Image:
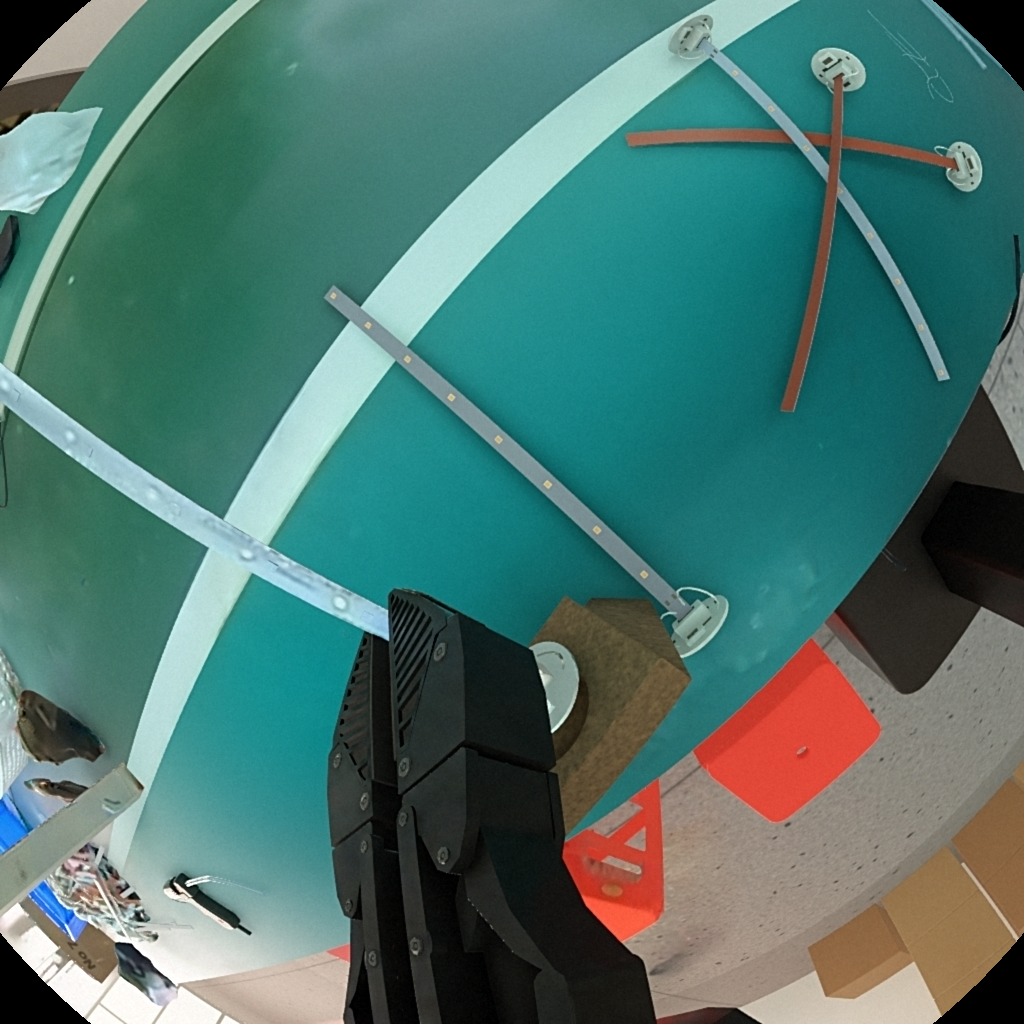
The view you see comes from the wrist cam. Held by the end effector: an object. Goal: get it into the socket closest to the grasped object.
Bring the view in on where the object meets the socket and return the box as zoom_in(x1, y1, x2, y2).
zoom_in(240, 370, 750, 880)
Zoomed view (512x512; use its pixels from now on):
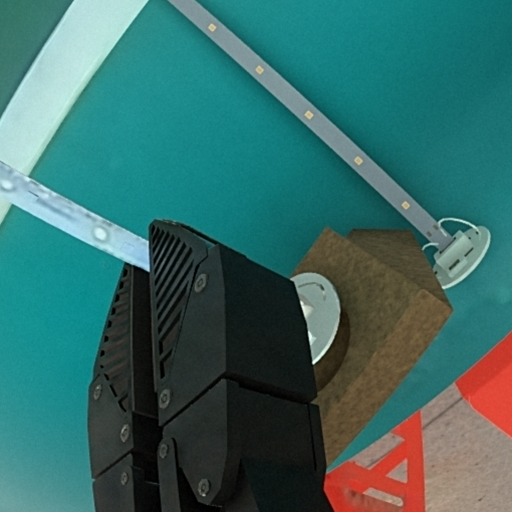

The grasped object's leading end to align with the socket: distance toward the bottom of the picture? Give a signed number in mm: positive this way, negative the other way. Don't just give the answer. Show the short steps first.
Leading end at (299, 322), socket at (305, 346)
Gap along the axis ≈ 8.3 mm
Pushed straight in, it lands at (313, 329)
Its miss has a component of 19.0 px toward the top of the picture
Scale that way ≈ 2.41 px/mm
Offset = 19.0 / 2.41 = 7.9 mm
=> 7.9

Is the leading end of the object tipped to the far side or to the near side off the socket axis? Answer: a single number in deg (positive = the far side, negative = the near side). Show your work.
If it were straight, the object would be seen about 51° from end-on
It's seen about 47° from end-on
Its rear end leans 51 - 47 = 4° to the near side, so its leading end points to the far side
=> 4

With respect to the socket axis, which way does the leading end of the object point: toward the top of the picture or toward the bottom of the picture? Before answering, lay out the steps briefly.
Leading end at (299, 322)
50 mm back along its center line: (199, 278)
If it were straight, that would be at (199, 267)
The difference has a component of 10.5 px toward the bottom of the picture
At about 2.87 px/mm, that's 10.5 / 2.87 = 3.7 mm
Its rear end leans asin(3.7 / 50) = 4° that way, so its leading end points toward the top of the picture
=> Up
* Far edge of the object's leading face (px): (270, 308)
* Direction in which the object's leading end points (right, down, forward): [0.71, 0.51, 0.48]
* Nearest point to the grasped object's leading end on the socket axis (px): (290, 340)
